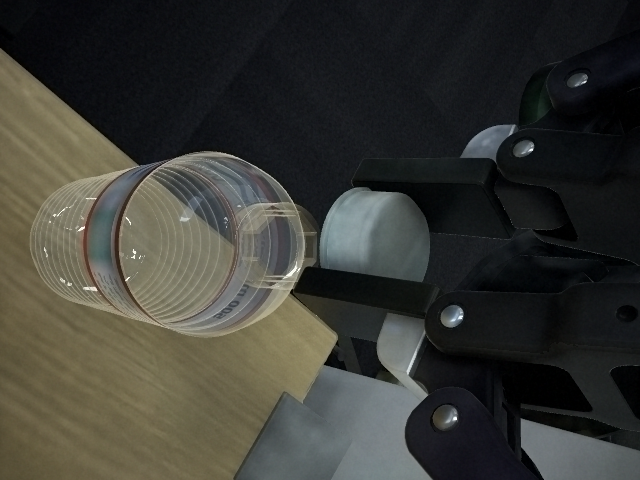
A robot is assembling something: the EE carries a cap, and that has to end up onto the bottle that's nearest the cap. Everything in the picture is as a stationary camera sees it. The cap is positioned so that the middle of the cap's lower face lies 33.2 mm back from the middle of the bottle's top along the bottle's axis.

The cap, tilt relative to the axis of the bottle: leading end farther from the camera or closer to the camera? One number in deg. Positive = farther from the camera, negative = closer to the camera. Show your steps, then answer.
If it were straight, the cap would be seen about 39° from end-on
It's seen about 51° from end-on
Its back end leans 51 - 39 = 12° farther from the camera, so its leading end points closer to the camera
So: -12
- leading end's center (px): [359, 246]
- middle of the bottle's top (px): [287, 246]
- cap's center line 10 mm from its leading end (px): [392, 249]
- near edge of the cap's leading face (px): [318, 246]
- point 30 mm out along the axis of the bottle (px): [352, 247]
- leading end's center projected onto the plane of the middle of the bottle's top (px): [286, 245]
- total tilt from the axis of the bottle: 12°
